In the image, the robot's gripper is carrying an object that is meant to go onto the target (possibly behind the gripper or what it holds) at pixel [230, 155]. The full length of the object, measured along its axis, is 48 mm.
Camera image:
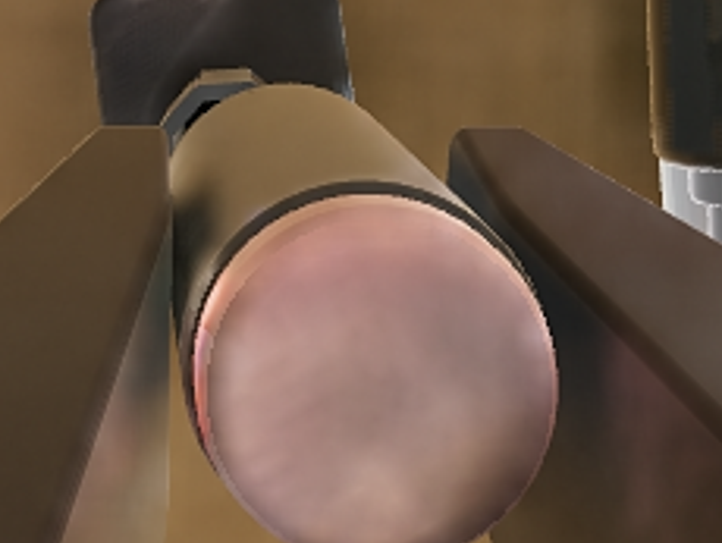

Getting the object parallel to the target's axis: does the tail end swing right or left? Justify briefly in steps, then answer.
Leading end at [286, 211]
30 mm back along its center line: [335, 305]
If it were straight, that would be at [307, 273]
The difference has a component of 27.9 px right
At about 19.72 px/mm, that's 27.9 / 19.72 = 1.4 mm
Its tail end leans asin(1.4 / 30) = 3° that way, so its leading end points left
Final answer: left
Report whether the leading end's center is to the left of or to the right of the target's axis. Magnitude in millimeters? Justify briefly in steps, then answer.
Leading end at [286, 211], target at [230, 155]
Gap along the axis ≈ 30.0 mm
Pushed straight on, it lands at [274, 173]
Its miss has a component of 43.8 px right
Scale that way ≈ 12.01 px/mm
Offset = 43.8 / 12.01 = 3.6 mm
Final answer: right, 3.6 mm
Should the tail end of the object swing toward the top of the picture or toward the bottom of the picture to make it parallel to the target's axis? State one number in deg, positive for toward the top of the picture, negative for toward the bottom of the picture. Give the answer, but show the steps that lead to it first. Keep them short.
Leading end at [286, 211]
30 mm back along its center line: [335, 305]
If it were straight, that would be at [307, 273]
The difference has a component of 32.7 px toward the bottom of the picture
At about 19.93 px/mm, that's 32.7 / 19.93 = 1.6 mm
Its tail end leans asin(1.6 / 30) = 3° that way, so its leading end points toward the top of the picture
Final answer: 3
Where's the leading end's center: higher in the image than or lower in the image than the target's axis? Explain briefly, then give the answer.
Leading end at [286, 211], target at [230, 155]
Gap along the axis ≈ 30.0 mm
Pushed straight on, it lands at [274, 173]
Its miss has a component of 17.2 px toward the bottom of the picture
Scale that way ≈ 12.09 px/mm
Offset = 17.2 / 12.09 = 1.4 mm
Final answer: lower
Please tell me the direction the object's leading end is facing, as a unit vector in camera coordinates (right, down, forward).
[0.00, 0.02, 1.00]
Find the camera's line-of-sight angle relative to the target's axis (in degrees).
4°
